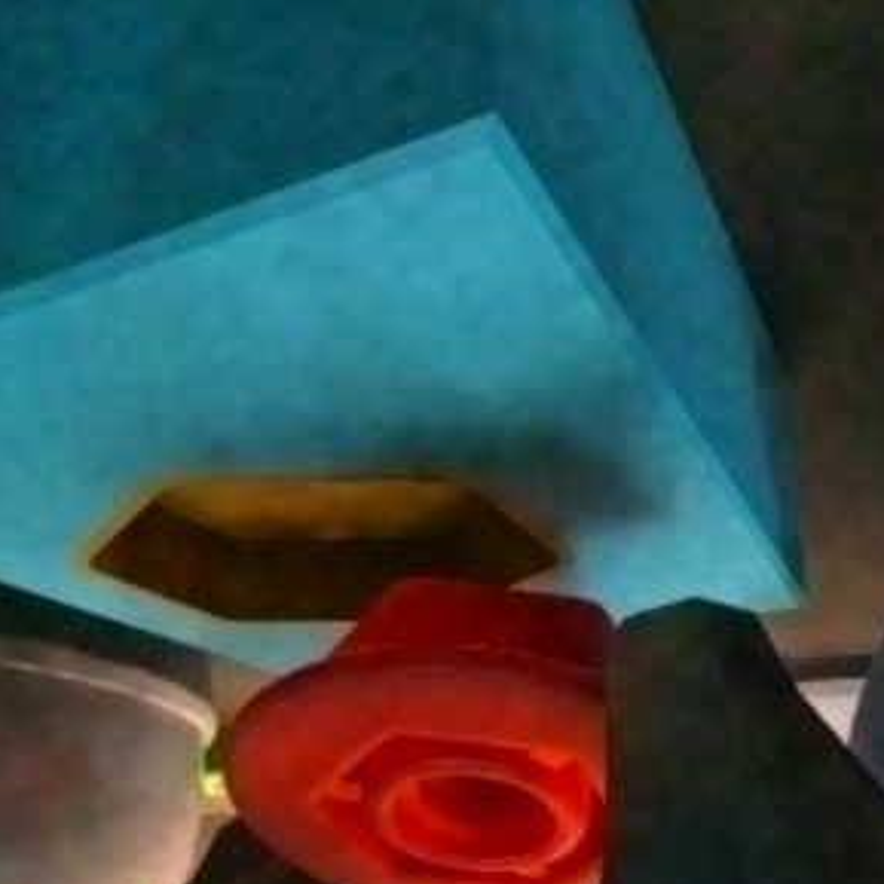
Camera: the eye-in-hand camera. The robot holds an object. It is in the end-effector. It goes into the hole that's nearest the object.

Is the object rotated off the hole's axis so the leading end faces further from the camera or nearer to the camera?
further

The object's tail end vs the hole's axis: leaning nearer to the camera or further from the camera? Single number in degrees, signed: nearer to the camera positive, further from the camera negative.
23

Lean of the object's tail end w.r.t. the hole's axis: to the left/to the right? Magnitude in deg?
left, 10 degrees

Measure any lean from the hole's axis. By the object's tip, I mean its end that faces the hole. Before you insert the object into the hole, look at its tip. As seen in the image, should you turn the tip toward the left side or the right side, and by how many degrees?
The left side, 10 degrees

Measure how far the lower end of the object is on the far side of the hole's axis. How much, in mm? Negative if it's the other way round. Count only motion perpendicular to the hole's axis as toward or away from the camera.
7

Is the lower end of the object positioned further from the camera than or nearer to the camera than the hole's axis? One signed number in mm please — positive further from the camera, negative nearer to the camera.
7

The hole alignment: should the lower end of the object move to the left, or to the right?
left

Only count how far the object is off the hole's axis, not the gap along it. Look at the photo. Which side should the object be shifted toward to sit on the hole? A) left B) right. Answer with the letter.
A

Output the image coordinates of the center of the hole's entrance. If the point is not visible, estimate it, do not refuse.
[328, 564]

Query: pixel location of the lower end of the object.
[490, 685]

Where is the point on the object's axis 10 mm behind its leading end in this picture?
[476, 795]

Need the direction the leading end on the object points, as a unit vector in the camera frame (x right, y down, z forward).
[0.11, -0.82, 0.56]

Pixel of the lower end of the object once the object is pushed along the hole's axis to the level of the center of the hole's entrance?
[487, 591]

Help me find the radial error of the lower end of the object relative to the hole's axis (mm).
14 mm
